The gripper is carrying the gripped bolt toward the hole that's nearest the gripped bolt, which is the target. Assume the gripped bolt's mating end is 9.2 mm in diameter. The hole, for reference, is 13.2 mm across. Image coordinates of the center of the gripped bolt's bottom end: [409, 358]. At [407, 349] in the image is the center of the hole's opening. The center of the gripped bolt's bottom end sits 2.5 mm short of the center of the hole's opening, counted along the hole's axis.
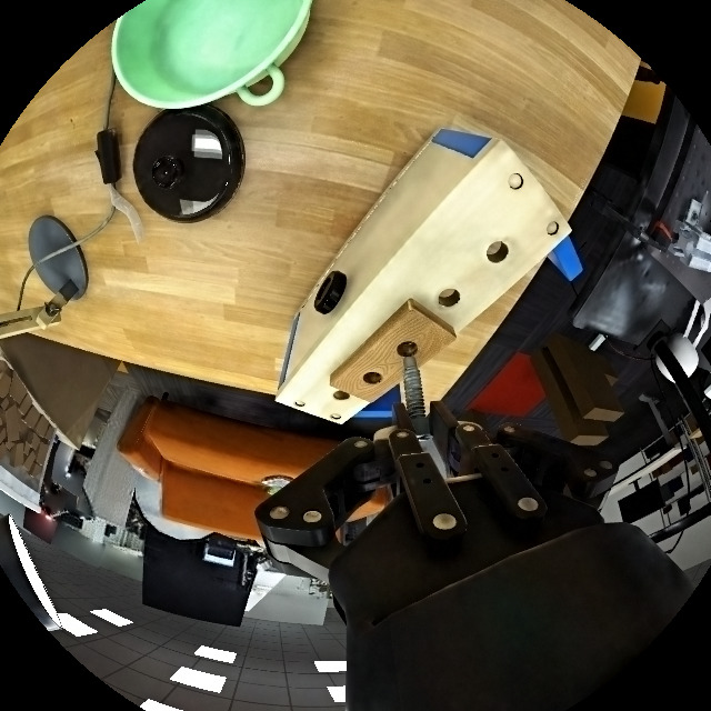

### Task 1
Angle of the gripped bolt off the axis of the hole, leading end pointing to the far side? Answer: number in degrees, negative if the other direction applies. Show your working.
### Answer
If it were straight, the gripped bolt would be seen about 49° from end-on
It's seen about 62° from end-on
Its tail end leans 62 - 49 = 13° to the far side, so its leading end points to the near side
Answer: -13

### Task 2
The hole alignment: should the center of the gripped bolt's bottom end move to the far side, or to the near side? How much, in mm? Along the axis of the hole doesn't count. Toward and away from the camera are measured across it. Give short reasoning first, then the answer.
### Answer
Leading end at [409, 358], hole at [407, 349]
Gap along the axis ≈ 2.5 mm
Pushed straight in, it lands at [408, 356]
Its miss has a component of 7.1 px to the far side
Scale that way ≈ 1.06 px/mm
Offset = 7.1 / 1.06 = 6.7 mm
Answer: near side, 6.7 mm
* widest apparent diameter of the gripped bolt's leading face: 13 px
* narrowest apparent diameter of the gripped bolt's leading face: 6 px
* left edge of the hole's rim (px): [397, 350]
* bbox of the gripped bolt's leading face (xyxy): [402, 355, 415, 362]
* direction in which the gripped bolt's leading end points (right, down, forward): [-0.03, -0.87, 0.50]
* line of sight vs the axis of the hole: 47°
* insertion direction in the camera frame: [0.01, -0.73, 0.68]
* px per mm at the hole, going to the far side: 1.1
